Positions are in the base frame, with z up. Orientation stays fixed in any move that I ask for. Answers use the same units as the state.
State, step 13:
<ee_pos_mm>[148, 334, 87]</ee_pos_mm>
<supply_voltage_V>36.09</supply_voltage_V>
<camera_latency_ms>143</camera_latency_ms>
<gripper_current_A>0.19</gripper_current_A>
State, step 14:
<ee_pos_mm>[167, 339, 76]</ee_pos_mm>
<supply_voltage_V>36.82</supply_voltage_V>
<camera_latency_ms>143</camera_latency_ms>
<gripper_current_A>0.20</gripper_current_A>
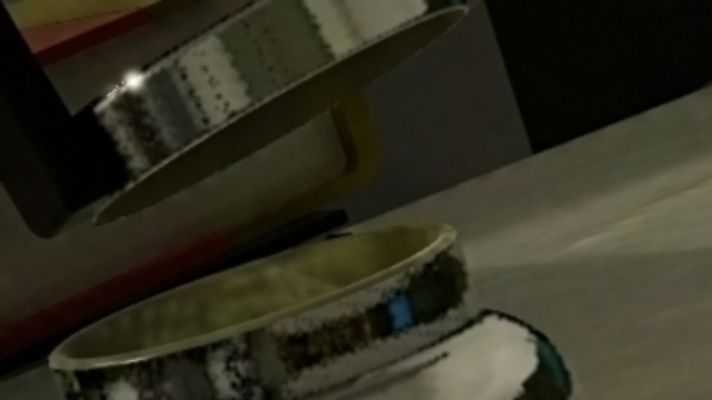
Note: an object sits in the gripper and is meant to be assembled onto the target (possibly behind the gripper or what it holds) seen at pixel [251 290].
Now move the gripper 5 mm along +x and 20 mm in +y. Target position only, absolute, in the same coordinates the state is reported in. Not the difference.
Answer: [172, 359, 76]

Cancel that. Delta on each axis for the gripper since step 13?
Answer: [19, 5, -11]
